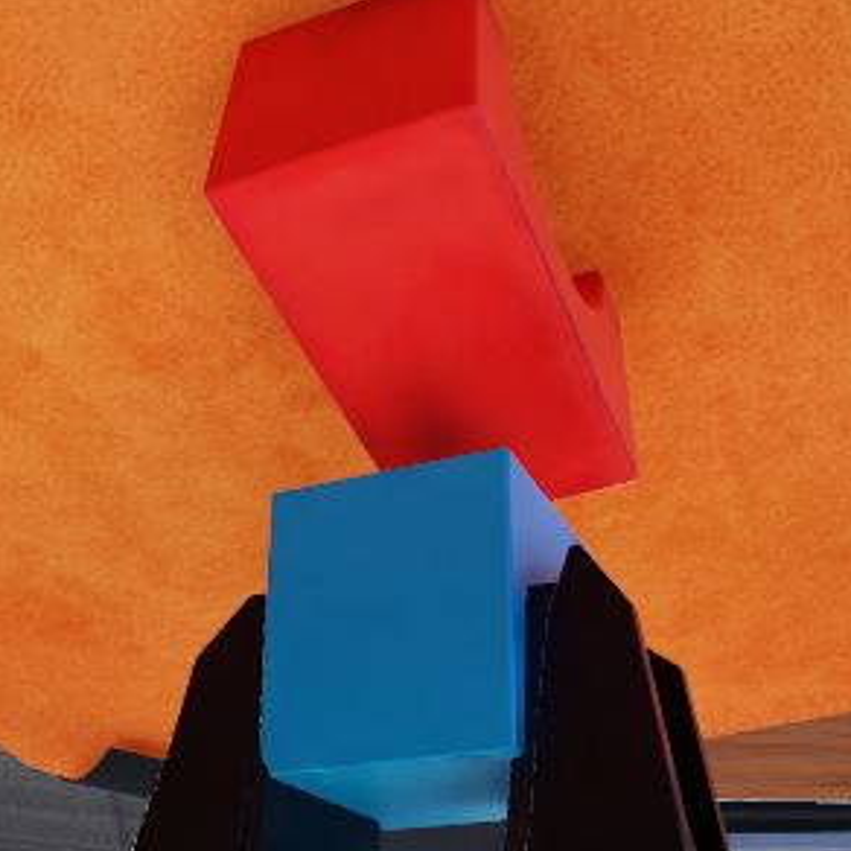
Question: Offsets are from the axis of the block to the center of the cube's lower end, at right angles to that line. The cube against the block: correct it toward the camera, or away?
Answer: toward the camera

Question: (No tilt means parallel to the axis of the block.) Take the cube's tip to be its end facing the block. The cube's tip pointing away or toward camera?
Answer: toward

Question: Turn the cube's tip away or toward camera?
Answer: away
